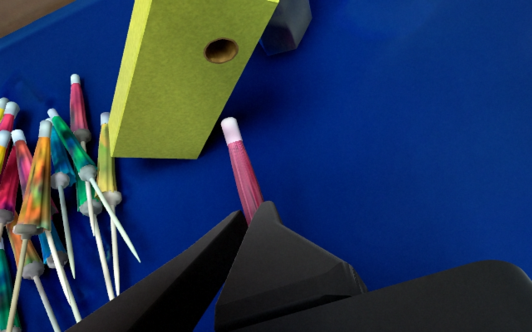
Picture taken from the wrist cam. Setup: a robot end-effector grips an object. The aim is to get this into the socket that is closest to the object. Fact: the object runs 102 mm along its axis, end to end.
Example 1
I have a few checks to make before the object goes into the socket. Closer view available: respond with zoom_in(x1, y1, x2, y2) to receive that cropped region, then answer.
zoom_in(110, 30, 350, 270)
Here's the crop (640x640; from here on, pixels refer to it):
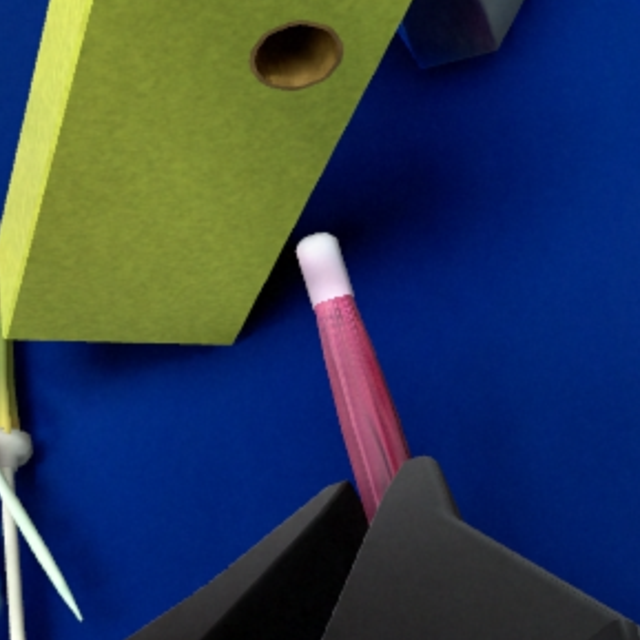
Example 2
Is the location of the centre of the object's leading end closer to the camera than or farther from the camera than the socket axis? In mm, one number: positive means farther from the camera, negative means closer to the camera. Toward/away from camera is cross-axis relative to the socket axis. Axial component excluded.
4.4
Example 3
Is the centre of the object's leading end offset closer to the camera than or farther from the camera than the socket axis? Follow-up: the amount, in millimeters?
Farther, 4.4 mm
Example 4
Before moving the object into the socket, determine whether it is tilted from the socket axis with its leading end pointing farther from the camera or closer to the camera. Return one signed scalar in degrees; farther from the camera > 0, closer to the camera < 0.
-20
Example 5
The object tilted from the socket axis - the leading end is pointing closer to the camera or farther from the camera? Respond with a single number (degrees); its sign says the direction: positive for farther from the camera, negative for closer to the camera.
-20
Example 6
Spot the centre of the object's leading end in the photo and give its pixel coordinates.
[313, 236]
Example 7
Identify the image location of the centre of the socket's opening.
[296, 56]
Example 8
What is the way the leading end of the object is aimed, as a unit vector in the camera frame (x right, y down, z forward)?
[-0.29, -0.95, 0.14]
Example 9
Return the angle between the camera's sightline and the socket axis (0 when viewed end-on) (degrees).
46 deg
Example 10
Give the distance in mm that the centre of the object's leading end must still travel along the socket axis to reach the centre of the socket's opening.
24.2 mm
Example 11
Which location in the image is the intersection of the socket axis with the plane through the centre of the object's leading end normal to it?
[334, 209]
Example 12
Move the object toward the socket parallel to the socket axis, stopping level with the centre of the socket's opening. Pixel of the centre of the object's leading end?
[278, 85]
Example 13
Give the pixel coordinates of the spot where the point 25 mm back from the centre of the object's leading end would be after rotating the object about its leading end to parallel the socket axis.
[356, 420]
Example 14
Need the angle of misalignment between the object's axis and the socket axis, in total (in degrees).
20 deg
